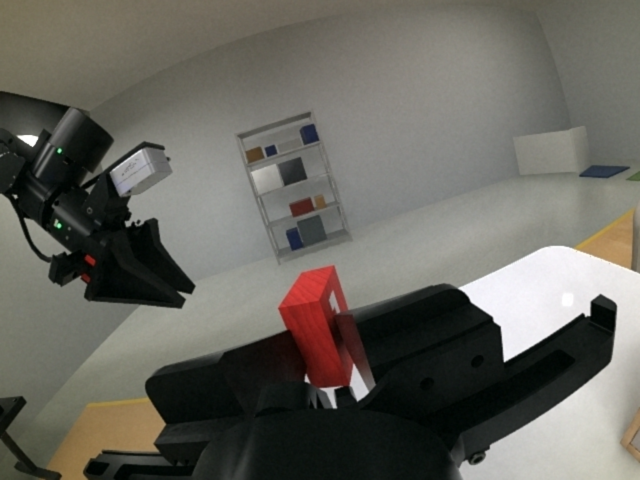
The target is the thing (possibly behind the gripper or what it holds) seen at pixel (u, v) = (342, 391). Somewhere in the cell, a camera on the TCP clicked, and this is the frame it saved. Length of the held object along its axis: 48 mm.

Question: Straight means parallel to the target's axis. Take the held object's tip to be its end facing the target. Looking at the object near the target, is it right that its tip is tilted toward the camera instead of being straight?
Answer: Yes

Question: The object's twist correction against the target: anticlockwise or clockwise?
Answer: The twist correction is anticlockwise.

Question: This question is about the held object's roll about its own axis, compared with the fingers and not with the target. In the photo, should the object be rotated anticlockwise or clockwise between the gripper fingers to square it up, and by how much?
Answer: It should be rotated 14° anticlockwise between the fingers.

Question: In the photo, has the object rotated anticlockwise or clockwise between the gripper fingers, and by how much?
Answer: It has rotated 14° clockwise between the fingers.

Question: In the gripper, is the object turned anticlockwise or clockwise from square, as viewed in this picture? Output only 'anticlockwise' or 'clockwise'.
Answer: clockwise

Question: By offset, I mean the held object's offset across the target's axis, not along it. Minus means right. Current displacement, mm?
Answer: -2.9 mm

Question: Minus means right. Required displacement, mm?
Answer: 2.9 mm

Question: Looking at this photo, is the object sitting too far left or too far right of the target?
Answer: It's sitting too far right.
